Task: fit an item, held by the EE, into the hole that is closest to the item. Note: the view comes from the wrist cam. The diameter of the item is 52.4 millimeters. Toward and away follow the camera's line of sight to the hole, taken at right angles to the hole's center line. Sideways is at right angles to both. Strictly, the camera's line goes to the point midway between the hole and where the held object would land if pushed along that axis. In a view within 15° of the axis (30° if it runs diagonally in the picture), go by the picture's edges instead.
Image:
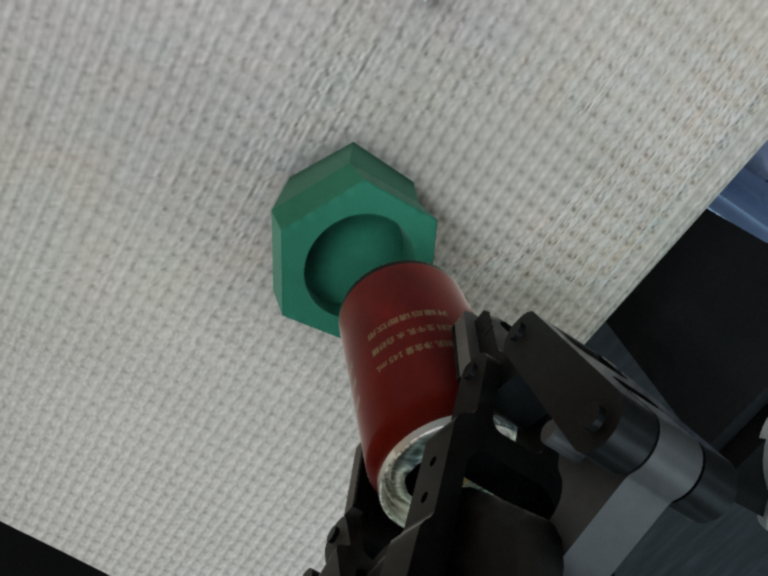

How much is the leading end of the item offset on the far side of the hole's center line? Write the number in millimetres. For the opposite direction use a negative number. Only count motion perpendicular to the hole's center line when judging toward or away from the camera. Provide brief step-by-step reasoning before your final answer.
Leading end at (401, 315), hole at (360, 268)
Gap along the axis ≈ 46.0 mm
Pushed straight in, it lands at (368, 267)
Its miss has a component of 3.9 px to the far side
Scale that way ≈ 1.81 px/mm
Offset = 3.9 / 1.81 = 2.2 mm
Answer: 2.2
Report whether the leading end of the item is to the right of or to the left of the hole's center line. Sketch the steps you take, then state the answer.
Leading end at (401, 315), hole at (360, 268)
Gap along the axis ≈ 46.0 mm
Pushed straight in, it lands at (368, 267)
Its miss has a component of 6.5 px right
Scale that way ≈ 2.12 px/mm
Offset = 6.5 / 2.12 = 3.1 mm
Answer: right
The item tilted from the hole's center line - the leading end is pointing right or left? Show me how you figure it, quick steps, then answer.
Leading end at (401, 315)
50 mm back along its center line: (430, 395)
If it were straight, that would be at (451, 386)
The difference has a component of 23.2 px left
At about 2.91 px/mm, that's 23.2 / 2.91 = 8.0 mm
Its back end leans asin(8.0 / 50) = 9° that way, so its leading end points right
Answer: right
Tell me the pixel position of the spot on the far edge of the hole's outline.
(387, 306)
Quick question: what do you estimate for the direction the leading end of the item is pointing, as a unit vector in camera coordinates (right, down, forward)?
[-0.17, -0.52, 0.84]
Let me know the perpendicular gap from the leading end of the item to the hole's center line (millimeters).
3.7 mm
